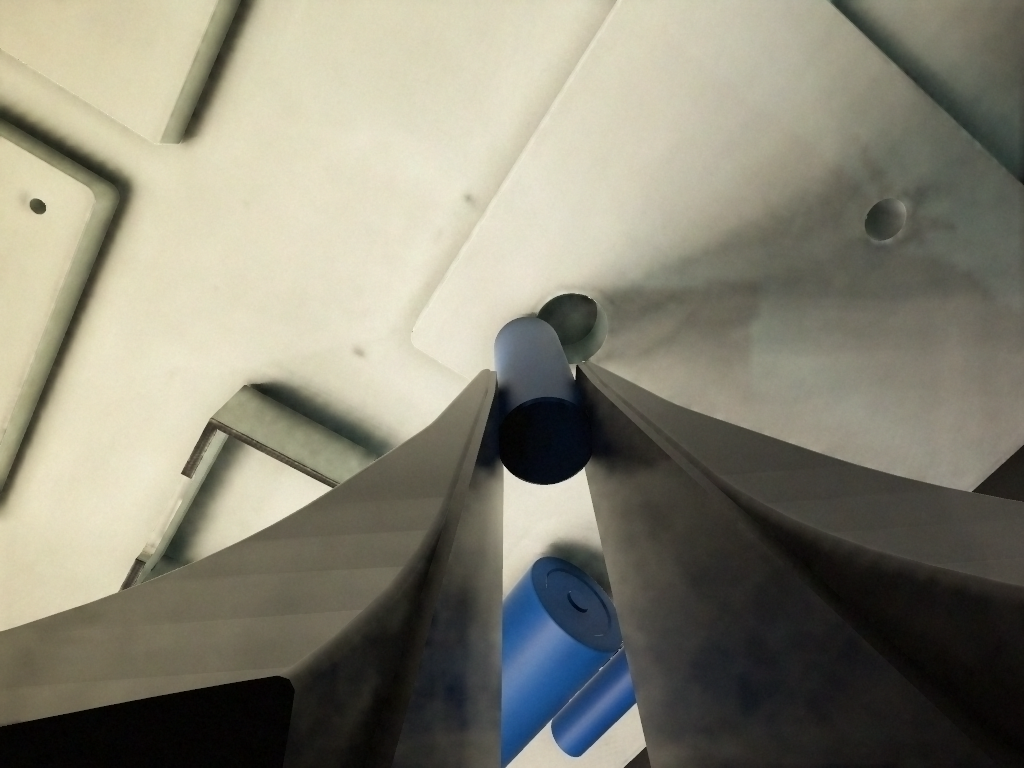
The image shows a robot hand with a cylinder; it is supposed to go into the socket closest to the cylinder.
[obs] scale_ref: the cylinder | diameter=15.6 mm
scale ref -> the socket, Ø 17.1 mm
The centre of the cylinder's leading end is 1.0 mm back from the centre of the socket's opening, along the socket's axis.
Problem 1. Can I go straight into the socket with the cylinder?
Not yet. Move the cylinder 11 mm right and 1 mm toward the camera. Then guide it straight in.
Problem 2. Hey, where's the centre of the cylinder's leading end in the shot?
(526, 348)
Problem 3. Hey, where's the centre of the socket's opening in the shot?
(570, 329)
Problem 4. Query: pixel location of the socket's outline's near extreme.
(561, 295)
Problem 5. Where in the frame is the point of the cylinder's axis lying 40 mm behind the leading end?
(541, 419)
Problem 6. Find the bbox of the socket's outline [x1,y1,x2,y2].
[534, 293, 606, 363]
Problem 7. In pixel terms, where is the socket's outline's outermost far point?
(579, 362)
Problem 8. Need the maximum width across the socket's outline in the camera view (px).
74 px
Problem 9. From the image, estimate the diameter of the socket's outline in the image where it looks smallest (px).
69 px
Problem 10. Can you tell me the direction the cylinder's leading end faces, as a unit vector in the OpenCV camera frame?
[-0.04, -0.36, 0.93]
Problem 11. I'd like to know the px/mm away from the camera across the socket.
4.0
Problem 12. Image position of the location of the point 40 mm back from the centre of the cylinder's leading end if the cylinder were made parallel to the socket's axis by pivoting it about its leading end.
(539, 423)
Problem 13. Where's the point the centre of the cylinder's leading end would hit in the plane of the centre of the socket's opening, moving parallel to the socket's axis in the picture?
(526, 346)
